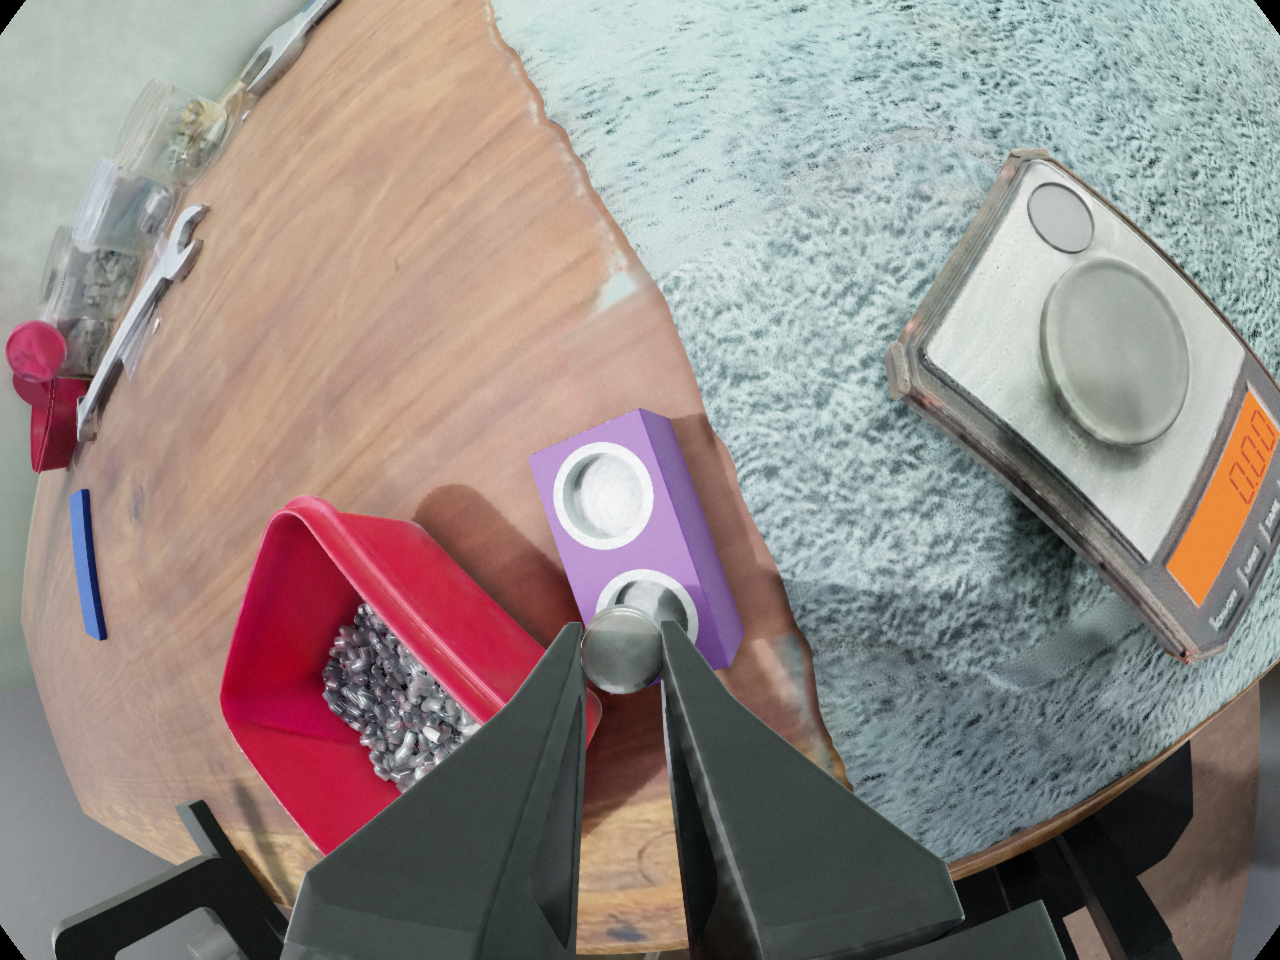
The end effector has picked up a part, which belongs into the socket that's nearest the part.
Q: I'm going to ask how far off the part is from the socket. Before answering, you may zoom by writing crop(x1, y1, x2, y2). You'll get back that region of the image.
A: crop(550, 540, 750, 740)
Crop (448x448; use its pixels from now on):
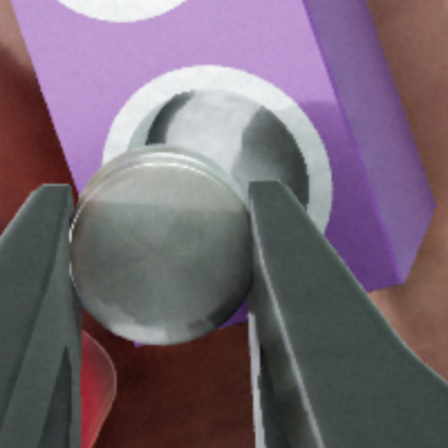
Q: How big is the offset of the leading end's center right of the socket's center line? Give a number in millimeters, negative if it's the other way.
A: 0
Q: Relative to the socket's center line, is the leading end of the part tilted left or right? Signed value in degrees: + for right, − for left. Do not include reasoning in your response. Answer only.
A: -19
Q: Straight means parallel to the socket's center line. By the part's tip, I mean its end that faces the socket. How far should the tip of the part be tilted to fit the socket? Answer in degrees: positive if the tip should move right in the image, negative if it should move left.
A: +19°
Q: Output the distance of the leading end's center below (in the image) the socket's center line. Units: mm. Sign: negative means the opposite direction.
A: 0
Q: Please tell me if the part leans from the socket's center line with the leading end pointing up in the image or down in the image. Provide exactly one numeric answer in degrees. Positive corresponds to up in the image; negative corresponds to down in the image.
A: -7
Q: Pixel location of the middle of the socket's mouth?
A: [213, 183]
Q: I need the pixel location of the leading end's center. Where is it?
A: [162, 230]
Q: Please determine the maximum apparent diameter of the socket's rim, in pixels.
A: 193 px
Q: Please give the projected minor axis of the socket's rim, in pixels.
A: 177 px
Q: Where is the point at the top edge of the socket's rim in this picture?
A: [214, 89]
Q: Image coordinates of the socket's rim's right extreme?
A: [309, 191]
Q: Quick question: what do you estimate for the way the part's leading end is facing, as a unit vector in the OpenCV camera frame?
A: [-0.02, 0.10, 0.99]
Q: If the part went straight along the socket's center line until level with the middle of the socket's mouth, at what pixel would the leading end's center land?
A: [210, 187]
